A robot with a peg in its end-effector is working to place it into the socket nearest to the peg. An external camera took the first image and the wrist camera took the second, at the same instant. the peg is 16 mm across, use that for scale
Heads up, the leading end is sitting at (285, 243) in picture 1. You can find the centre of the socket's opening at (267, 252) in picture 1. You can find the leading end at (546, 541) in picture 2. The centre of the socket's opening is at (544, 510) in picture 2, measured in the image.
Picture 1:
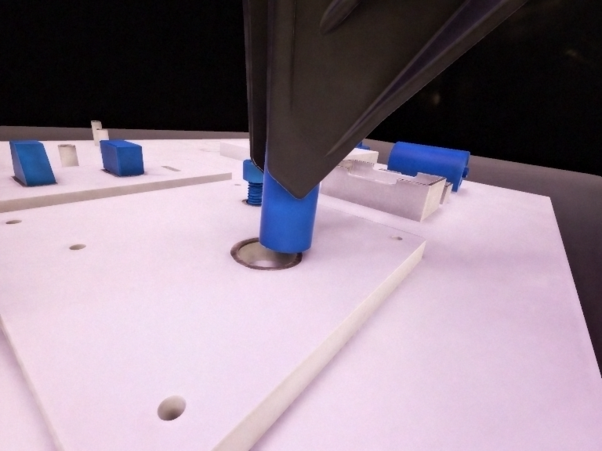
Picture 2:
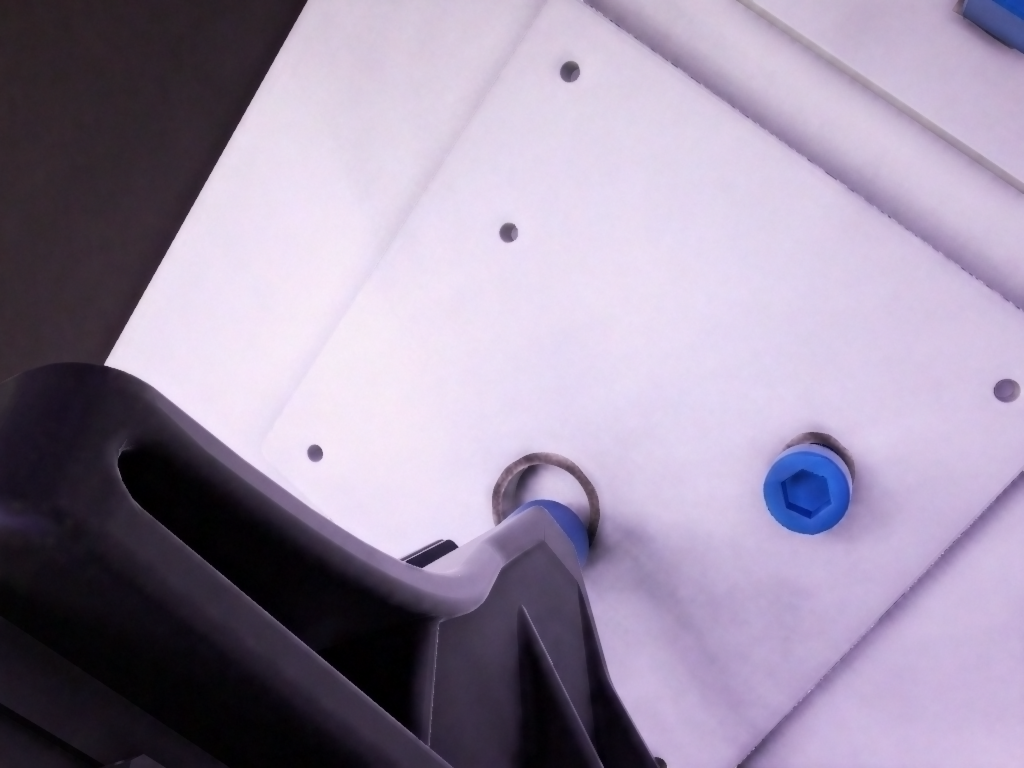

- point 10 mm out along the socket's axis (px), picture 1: (269, 221)
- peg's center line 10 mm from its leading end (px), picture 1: (288, 211)
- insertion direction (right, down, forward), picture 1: [-0.10, 0.92, 0.37]
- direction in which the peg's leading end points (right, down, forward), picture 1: [-0.12, 0.94, 0.31]
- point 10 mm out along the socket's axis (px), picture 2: (526, 522)
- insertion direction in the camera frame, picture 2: [0.35, -0.10, 0.93]
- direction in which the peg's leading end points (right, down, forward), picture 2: [0.30, -0.12, 0.95]
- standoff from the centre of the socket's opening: 2.9 mm
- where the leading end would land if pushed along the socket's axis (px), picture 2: (551, 537)
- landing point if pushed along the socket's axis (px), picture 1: (284, 251)

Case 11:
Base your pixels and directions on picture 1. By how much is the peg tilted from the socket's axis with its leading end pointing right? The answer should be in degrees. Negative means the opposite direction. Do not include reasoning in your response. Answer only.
-1

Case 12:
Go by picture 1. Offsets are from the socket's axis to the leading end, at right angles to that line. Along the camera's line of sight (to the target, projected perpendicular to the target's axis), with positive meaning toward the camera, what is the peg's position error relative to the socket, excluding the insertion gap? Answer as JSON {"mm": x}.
{"mm": -1.2}

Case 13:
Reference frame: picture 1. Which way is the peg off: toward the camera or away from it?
Away from the camera, 1.2 mm.

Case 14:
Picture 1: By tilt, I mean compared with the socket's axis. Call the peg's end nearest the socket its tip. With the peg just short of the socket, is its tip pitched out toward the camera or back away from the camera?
Out toward the camera

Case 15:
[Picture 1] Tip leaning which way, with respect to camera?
Toward the camera.

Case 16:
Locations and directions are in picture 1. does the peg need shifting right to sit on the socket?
no

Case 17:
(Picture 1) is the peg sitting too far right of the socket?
yes

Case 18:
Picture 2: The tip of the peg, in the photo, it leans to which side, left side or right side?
left

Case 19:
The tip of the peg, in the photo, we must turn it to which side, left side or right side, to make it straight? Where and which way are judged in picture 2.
right
